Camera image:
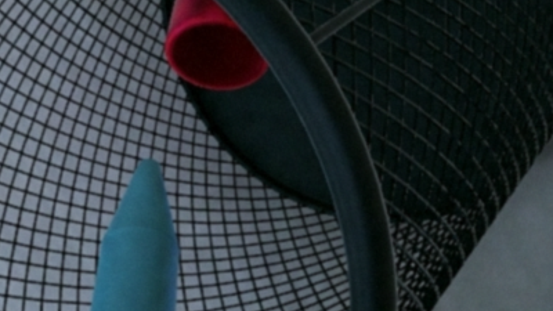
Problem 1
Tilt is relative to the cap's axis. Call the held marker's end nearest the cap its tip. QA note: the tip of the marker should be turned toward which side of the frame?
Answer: Right

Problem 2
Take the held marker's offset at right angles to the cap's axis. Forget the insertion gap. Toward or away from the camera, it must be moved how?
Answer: Toward the camera

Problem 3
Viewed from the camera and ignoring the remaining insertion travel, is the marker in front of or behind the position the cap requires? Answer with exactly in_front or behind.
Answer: behind

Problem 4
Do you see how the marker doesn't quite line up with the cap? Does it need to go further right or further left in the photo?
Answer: It needs to go further right.
